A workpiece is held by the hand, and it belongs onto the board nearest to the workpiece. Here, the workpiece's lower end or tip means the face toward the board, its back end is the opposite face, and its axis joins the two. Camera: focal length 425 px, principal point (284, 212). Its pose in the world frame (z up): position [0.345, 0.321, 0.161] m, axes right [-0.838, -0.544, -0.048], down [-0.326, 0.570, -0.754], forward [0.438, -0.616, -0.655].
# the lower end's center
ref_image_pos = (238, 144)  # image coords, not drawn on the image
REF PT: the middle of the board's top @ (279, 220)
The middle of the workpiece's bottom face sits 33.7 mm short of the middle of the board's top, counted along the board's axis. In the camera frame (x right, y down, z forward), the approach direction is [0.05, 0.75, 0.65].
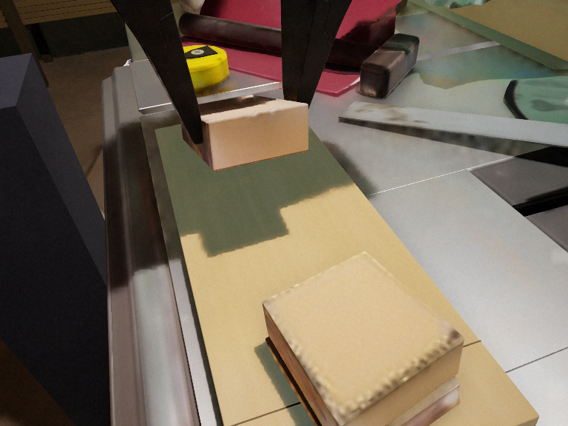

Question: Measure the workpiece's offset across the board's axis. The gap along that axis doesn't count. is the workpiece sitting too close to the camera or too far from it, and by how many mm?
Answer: too far from the camera, 21 mm

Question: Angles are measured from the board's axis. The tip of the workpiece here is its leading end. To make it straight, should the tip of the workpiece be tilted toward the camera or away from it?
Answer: The tip should be tilted 21° away from the camera.

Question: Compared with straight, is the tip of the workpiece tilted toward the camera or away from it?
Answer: The tip is tilted 21° toward the camera.

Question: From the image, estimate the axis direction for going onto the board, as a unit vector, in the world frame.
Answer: [0.00, 0.00, -1.00]

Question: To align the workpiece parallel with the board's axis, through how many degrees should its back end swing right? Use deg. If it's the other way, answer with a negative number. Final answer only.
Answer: 3

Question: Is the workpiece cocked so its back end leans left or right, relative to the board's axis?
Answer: left

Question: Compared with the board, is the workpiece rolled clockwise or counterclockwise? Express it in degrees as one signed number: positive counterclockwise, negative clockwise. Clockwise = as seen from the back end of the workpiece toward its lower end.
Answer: 3

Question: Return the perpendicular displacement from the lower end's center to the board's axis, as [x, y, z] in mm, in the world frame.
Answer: [-26.0, 5.9, 0.0]

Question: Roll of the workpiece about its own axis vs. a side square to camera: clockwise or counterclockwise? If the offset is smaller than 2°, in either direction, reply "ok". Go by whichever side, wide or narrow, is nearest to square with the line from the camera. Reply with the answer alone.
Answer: counterclockwise

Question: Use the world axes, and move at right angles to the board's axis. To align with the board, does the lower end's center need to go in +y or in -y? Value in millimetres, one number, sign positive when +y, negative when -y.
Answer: 6
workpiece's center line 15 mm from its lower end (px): (232, 114)
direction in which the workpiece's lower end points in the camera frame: [0.14, 0.93, 0.35]
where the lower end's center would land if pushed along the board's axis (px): (245, 198)
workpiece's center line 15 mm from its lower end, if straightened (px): (234, 117)
